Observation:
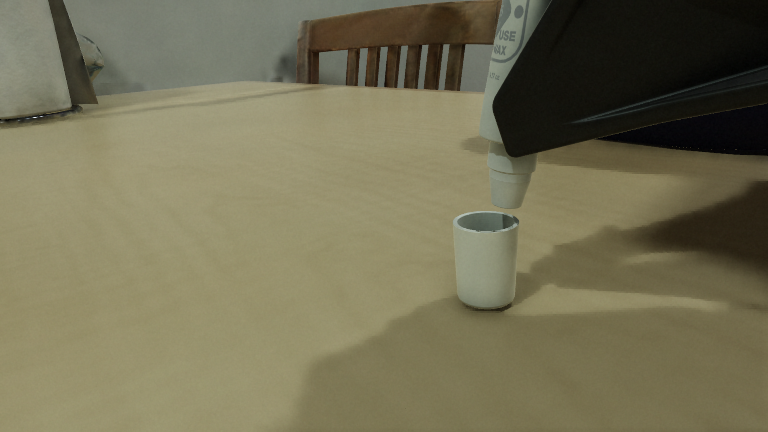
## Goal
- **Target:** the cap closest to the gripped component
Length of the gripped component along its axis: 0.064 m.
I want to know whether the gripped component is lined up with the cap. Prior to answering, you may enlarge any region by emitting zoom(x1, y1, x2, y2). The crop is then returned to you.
zoom(410, 120, 560, 270)
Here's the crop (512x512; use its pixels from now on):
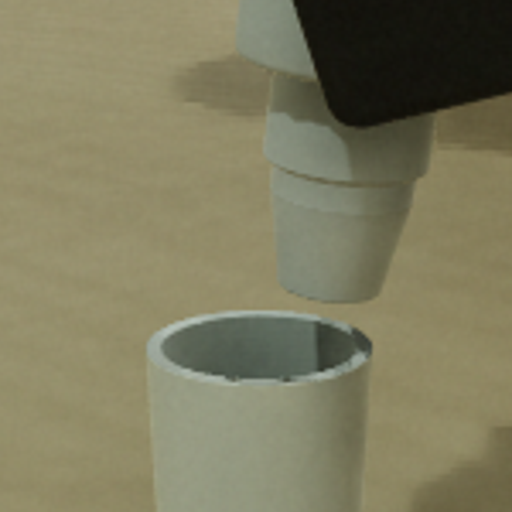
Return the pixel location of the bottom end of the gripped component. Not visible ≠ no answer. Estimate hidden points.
(328,292)
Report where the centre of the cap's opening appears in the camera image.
(258,346)
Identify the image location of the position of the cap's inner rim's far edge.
(259,316)
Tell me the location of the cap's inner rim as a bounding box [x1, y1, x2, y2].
[162, 316, 355, 378]
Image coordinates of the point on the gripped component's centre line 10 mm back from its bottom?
(347,146)
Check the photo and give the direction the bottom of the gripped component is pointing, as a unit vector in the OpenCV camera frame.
[-0.04, 0.93, 0.36]
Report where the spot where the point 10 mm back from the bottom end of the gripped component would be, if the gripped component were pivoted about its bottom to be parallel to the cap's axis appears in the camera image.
(329,144)
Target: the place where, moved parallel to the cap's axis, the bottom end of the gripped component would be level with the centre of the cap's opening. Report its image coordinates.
(327,346)
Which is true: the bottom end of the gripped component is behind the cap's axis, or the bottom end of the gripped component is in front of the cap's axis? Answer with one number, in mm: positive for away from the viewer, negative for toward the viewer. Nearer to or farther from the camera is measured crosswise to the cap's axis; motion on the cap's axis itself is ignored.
0.0
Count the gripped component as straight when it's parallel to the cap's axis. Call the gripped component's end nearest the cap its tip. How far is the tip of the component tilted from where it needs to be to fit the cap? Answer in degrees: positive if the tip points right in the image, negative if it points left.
-6°
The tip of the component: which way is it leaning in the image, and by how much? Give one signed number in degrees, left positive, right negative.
6°
